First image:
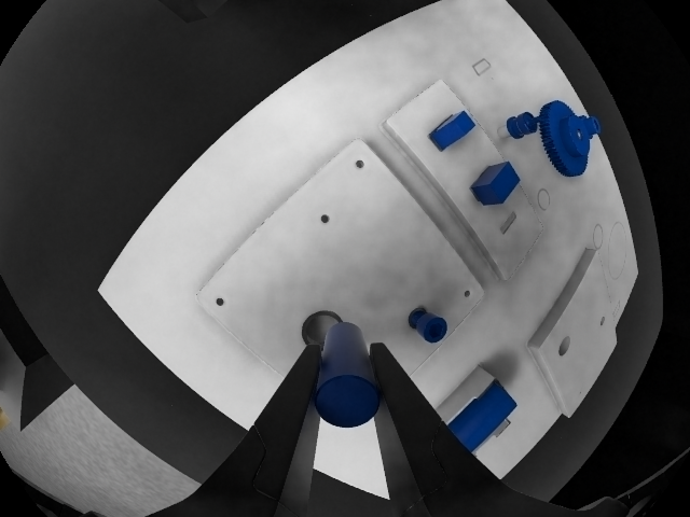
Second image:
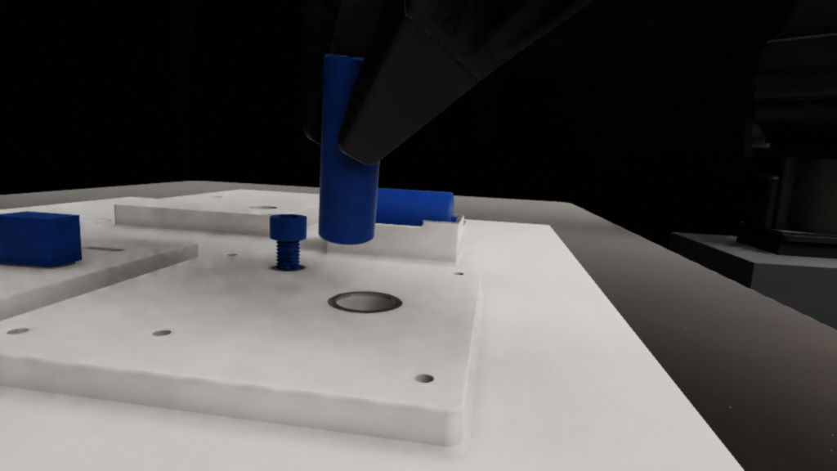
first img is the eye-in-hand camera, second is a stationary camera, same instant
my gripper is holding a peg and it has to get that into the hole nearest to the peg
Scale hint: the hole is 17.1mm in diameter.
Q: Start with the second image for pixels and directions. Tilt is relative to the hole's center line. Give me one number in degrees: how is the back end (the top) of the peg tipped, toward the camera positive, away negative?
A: +10.8°
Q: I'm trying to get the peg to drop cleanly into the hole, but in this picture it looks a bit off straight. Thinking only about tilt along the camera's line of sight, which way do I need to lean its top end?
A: Away from the camera
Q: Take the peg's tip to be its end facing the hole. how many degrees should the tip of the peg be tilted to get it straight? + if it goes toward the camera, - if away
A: +10.8°
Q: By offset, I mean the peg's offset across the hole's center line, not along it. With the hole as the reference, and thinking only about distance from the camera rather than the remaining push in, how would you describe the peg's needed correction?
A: Closer to the camera
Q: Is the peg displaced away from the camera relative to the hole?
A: Yes
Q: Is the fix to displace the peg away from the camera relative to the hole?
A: No
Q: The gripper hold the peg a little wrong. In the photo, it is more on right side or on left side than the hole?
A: Left side
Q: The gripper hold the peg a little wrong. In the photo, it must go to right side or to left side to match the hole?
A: Right side
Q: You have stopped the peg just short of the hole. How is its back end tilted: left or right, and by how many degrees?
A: Right, 1.6°
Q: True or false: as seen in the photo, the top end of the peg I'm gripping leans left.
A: False
